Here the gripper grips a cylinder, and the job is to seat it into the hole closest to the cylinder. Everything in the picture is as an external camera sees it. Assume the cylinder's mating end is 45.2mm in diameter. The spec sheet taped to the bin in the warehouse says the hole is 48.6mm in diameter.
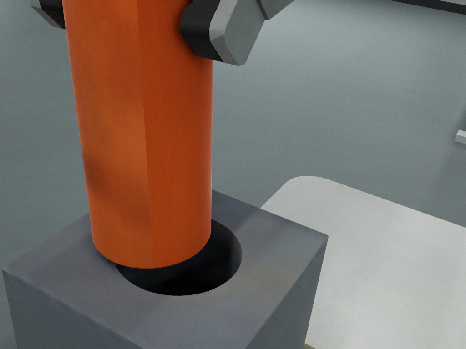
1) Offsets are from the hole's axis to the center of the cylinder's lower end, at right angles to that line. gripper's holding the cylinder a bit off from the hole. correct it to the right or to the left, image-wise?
to the right
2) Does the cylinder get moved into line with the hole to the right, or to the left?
right
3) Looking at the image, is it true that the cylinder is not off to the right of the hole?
Yes
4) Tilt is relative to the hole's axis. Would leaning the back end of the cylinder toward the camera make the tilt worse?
No
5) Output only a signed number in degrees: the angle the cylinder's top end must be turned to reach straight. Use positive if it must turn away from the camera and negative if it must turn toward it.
-2
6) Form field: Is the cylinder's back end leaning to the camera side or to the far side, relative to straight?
The back end leans 2° to the far side.
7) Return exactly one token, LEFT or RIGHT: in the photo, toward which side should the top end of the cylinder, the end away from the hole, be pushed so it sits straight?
RIGHT
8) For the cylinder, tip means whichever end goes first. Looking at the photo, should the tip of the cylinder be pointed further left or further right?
It should be pointed further left.
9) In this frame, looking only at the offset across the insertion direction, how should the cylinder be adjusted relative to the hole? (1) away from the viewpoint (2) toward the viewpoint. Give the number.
2
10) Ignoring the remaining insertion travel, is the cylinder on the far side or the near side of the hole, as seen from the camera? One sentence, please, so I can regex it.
It is on the far side.
